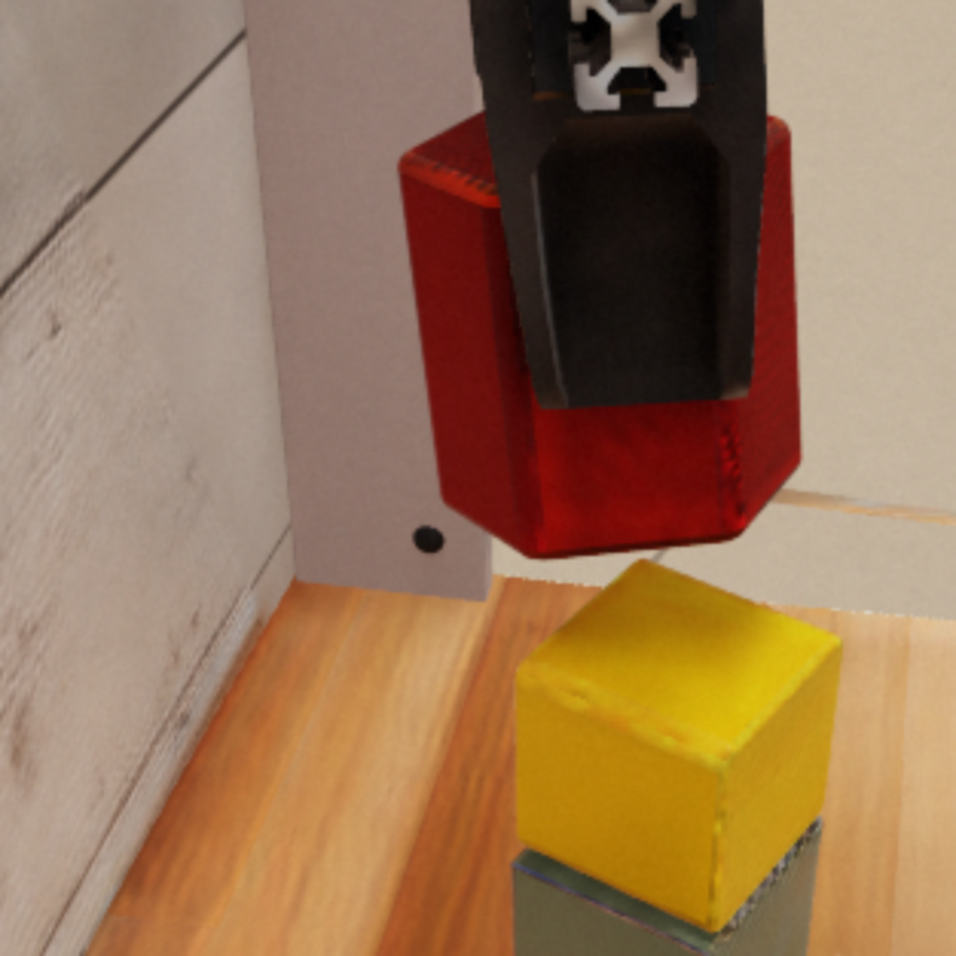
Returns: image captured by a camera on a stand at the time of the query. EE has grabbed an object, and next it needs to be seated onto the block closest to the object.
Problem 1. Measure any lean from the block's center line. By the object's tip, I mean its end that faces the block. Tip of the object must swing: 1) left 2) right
1
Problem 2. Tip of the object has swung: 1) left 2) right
2
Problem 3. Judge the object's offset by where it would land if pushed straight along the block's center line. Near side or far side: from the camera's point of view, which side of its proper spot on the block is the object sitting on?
Far side
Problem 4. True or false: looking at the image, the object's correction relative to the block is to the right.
True
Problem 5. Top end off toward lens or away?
away
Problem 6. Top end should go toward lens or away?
toward
